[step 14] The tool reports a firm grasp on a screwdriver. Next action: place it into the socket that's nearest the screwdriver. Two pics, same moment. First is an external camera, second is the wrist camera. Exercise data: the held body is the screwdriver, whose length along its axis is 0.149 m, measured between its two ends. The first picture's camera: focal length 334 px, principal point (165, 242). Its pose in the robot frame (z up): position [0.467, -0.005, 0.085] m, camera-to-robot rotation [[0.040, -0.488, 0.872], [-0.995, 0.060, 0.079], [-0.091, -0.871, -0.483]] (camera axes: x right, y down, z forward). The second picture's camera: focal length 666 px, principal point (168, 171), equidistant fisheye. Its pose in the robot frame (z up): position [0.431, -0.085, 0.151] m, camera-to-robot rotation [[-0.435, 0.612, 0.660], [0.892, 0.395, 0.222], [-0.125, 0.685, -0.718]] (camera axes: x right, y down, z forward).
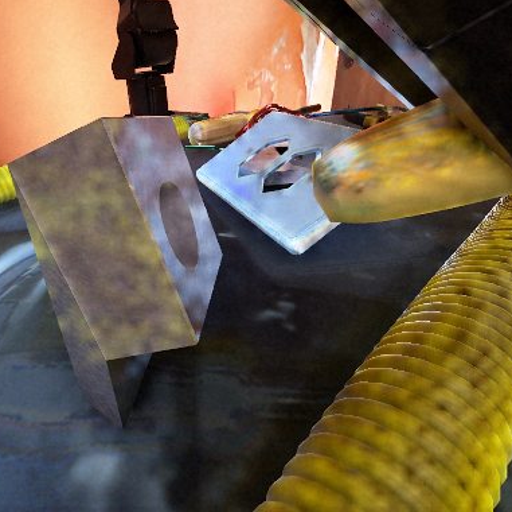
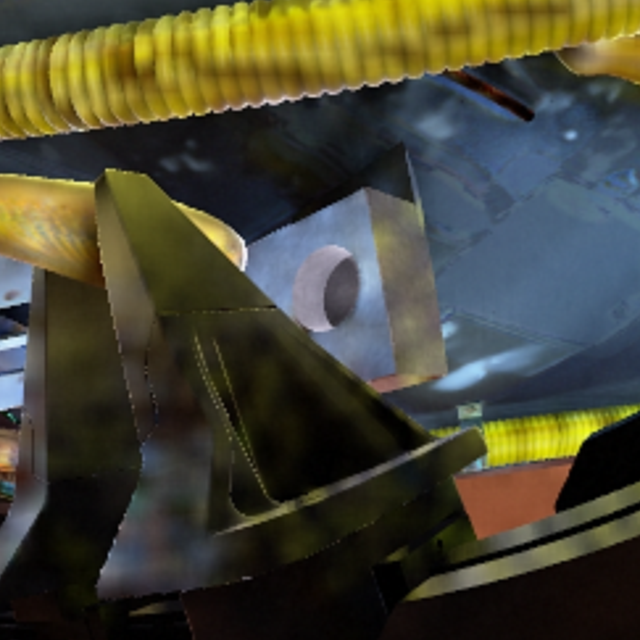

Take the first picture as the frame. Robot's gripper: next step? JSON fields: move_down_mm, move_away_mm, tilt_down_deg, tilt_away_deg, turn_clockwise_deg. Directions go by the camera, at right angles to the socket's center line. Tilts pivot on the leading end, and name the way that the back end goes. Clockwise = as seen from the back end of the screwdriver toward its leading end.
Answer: {"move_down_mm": -2.6, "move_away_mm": -2.3, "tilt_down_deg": 1, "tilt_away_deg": 0, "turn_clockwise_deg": 0}
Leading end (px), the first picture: (313, 195)
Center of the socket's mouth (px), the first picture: (180, 224)
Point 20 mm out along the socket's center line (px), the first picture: (265, 197)
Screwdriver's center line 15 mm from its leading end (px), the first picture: (394, 169)
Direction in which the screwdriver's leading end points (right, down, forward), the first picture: [-0.89, 0.28, 0.36]
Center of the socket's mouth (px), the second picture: (324, 288)
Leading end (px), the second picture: (232, 261)
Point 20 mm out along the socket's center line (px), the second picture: (267, 278)
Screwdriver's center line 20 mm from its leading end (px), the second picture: (159, 248)
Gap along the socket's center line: 29.2 mm
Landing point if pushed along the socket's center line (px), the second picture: (318, 278)
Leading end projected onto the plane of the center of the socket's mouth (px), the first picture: (186, 234)
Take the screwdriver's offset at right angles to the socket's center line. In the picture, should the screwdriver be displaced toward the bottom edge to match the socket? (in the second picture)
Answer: Yes
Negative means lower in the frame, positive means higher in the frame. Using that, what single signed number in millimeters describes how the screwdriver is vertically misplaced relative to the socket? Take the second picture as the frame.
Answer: +2.1 mm
